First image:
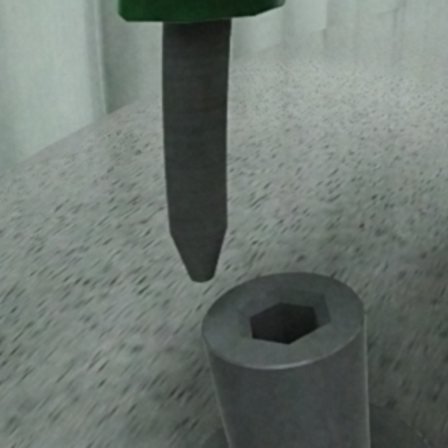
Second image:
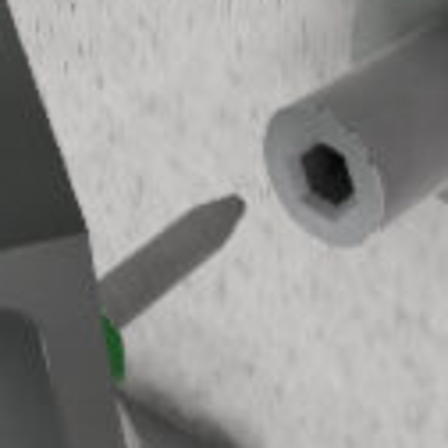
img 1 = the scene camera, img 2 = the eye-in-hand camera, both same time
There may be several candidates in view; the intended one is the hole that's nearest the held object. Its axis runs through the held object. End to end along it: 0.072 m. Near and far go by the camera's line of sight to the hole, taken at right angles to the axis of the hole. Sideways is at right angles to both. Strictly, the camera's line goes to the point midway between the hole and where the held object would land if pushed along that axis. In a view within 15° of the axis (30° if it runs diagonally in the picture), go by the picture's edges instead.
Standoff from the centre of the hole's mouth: 7.5 mm
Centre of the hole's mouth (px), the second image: (319, 177)
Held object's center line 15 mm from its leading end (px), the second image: (168, 257)
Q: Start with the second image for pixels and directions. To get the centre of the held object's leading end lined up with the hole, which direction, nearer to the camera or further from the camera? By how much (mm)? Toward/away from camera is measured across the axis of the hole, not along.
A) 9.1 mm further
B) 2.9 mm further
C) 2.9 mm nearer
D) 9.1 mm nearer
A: D
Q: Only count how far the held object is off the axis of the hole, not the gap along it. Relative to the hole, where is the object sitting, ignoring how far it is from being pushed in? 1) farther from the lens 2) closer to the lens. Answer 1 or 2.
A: 1
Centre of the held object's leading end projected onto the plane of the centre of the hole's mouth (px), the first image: (211, 327)
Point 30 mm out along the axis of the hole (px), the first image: (268, 82)
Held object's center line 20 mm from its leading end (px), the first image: (194, 119)
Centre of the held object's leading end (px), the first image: (202, 277)
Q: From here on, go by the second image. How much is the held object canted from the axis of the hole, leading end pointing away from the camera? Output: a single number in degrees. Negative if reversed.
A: +3
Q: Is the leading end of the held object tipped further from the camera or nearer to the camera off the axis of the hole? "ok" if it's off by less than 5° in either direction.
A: ok
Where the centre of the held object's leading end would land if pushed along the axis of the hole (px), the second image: (274, 180)
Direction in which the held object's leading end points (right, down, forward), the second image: [0.63, -0.46, 0.62]
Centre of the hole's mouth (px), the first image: (282, 313)
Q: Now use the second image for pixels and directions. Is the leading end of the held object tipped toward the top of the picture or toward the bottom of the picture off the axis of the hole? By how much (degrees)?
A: 5° up
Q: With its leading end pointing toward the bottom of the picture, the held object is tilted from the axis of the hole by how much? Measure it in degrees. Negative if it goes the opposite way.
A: -5
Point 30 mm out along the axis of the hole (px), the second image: (161, 278)
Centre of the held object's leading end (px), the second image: (238, 202)
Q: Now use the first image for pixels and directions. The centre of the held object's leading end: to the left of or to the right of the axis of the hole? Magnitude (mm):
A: 9.6 mm left
